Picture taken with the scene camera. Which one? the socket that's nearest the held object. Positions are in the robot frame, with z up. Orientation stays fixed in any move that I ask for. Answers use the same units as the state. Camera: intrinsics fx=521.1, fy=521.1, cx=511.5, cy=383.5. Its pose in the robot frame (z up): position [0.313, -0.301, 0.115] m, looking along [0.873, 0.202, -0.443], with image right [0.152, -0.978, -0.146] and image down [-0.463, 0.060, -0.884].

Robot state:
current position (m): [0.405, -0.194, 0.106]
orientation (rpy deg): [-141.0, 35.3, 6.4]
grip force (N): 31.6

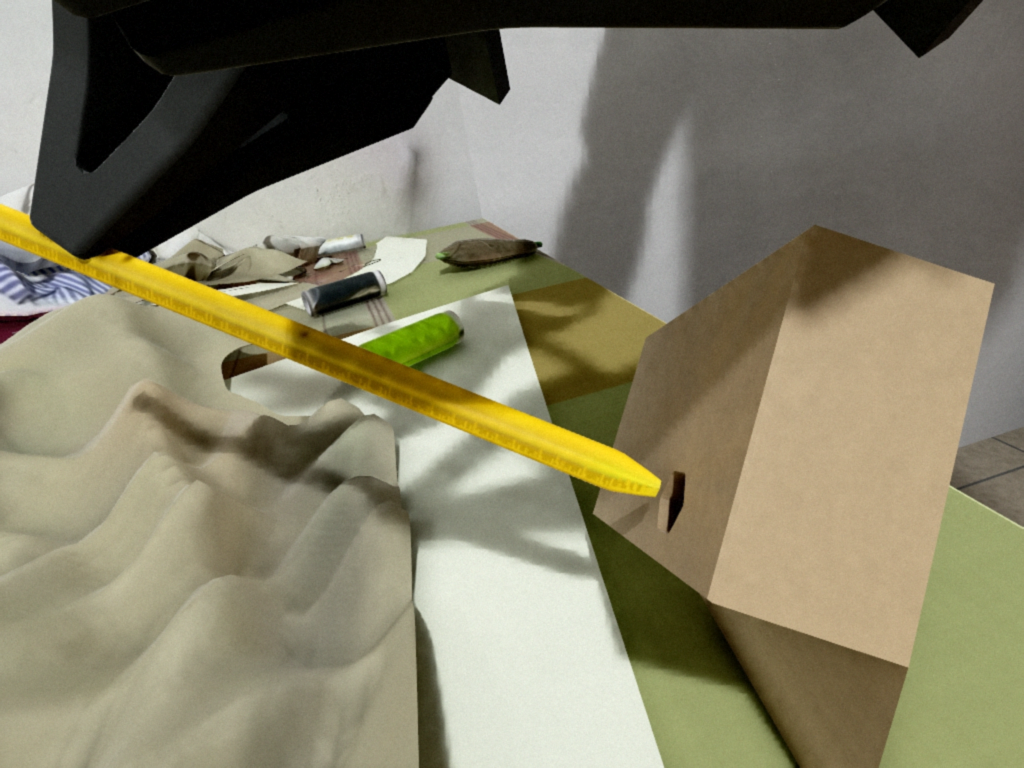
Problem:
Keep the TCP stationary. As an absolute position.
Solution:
[0.405, -0.194, 0.106]
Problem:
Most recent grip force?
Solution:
31.6 N
